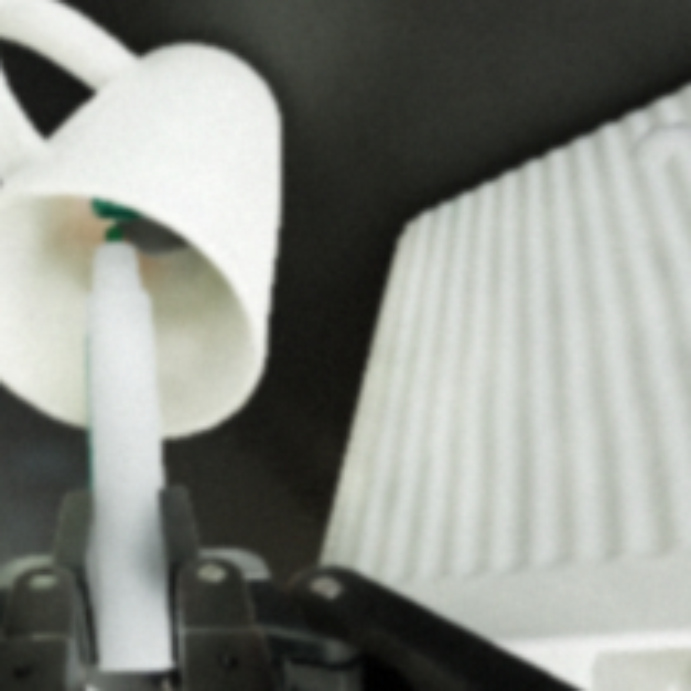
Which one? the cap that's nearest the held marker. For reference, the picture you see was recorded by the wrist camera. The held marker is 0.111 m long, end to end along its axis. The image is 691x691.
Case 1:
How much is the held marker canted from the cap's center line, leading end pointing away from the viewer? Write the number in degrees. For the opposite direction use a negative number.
15

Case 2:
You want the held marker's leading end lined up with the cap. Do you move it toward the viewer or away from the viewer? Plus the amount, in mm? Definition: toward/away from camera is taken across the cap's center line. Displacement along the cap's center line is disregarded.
Unclear from this view: somewhere between 5 mm toward and 10 mm away. I'd look again from closer, or from another side.

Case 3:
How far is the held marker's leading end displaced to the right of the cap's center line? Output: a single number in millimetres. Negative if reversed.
-2

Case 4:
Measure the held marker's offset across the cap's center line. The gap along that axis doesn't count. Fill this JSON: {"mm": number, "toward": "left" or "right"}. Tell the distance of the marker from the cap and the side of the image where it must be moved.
{"mm": 2, "toward": "right"}

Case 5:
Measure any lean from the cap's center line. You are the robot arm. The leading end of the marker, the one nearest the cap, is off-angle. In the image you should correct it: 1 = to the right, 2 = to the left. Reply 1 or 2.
1

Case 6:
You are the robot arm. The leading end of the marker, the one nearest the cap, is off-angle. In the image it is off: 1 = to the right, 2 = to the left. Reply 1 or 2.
2
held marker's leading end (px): x=113, y=227
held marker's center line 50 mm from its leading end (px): x=122, y=404
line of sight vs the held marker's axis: 62°
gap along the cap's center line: 5 mm
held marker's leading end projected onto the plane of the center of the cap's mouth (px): x=114, y=209
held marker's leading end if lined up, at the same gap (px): x=120, y=231
